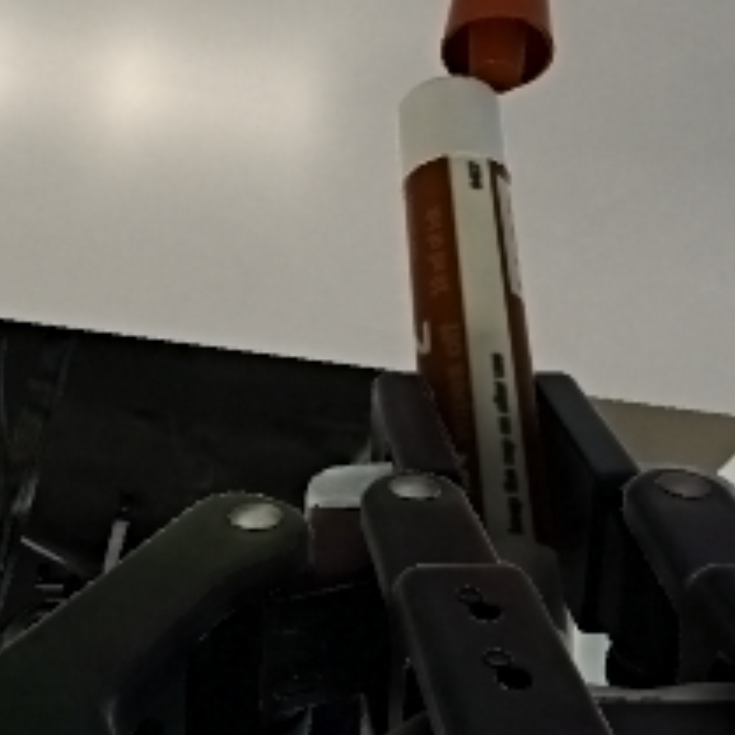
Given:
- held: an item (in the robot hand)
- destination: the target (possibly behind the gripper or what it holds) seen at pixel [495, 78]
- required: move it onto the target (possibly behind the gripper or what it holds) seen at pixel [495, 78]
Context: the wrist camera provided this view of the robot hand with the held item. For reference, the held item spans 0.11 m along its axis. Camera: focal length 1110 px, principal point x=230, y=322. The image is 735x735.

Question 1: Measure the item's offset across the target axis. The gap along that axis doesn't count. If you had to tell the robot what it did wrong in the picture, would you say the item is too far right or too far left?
I'd say it's too far left.
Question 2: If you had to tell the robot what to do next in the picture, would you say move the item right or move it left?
I'd say move it right.
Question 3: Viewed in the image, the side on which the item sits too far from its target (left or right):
Left
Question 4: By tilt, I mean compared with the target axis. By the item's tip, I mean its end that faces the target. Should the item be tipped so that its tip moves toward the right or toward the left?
Its tip should move toward the right.
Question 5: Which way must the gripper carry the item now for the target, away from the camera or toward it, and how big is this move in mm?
Toward the camera, 4.7 mm.
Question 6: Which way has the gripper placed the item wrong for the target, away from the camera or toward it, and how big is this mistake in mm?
Away from the camera, 4.7 mm.
